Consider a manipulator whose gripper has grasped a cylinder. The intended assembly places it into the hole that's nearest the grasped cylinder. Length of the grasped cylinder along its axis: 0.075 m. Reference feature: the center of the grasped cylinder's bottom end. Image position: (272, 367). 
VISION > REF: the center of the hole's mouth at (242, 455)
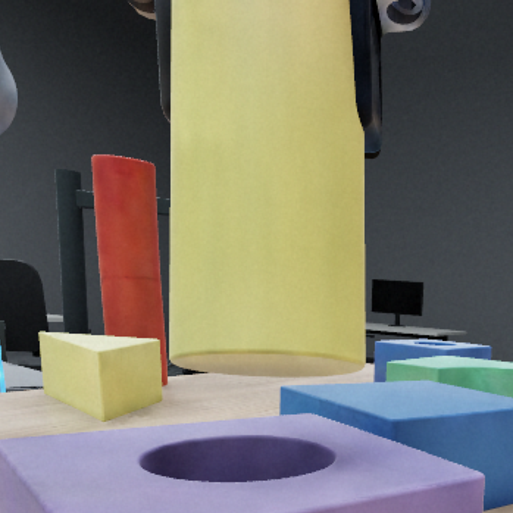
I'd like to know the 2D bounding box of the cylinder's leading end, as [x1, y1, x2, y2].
[169, 353, 365, 377]
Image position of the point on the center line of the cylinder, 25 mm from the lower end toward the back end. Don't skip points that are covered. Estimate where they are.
(272, 249)
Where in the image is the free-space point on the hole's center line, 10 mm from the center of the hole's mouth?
(242, 410)
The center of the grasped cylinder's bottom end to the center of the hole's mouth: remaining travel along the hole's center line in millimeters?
19.8 mm
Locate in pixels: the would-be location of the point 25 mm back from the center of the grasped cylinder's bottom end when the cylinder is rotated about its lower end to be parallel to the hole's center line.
(272, 243)
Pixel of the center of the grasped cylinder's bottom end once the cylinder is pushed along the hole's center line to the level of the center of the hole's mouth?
(271, 459)
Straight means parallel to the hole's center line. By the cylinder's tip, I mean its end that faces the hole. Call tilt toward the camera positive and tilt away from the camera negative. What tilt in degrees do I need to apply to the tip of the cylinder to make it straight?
-14°
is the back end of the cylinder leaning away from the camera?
yes
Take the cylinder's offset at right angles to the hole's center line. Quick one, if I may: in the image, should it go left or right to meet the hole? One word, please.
left
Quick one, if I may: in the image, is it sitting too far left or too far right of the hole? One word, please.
right
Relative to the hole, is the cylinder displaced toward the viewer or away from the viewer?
Toward the viewer
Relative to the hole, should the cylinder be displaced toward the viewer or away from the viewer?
Away from the viewer
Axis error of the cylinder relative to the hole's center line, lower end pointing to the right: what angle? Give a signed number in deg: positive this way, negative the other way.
0
